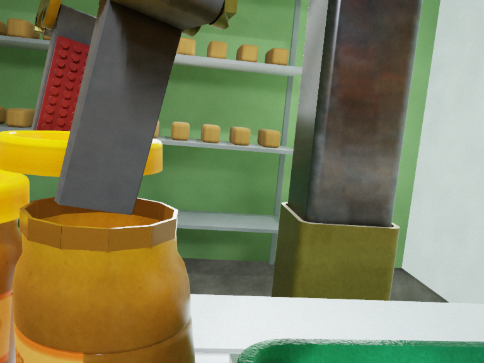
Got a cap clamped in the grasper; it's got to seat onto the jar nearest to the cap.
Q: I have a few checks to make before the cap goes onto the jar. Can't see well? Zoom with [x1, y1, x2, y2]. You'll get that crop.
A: [0, 73, 290, 363]
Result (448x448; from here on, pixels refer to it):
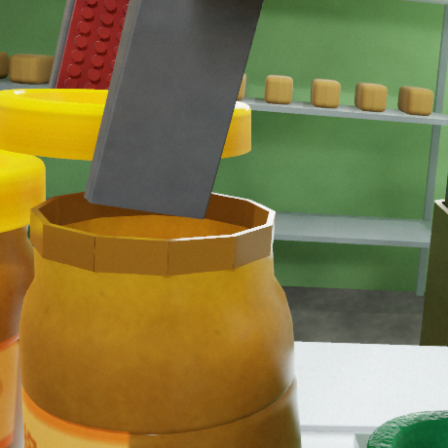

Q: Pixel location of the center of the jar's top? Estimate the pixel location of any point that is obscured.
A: (160, 210)

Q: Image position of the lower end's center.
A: (126, 143)

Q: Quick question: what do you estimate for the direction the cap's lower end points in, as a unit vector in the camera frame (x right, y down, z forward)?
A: [-0.07, 0.99, 0.14]

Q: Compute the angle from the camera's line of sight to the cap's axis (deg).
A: 83

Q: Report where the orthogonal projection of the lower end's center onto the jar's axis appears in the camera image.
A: (162, 154)

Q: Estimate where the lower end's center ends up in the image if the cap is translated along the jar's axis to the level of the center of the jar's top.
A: (124, 194)

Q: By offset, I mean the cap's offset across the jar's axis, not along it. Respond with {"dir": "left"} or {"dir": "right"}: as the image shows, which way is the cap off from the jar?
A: {"dir": "left"}

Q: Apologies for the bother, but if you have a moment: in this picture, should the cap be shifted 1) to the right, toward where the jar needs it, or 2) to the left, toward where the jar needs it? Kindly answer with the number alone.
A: 1

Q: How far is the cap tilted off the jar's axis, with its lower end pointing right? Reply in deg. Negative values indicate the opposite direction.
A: +1

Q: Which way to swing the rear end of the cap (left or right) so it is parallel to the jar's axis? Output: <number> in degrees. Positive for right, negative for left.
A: +1

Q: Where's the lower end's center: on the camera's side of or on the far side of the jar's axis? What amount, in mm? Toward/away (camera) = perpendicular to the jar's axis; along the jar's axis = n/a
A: 16.4 mm to the far side

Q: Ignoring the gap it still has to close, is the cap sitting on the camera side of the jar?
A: No
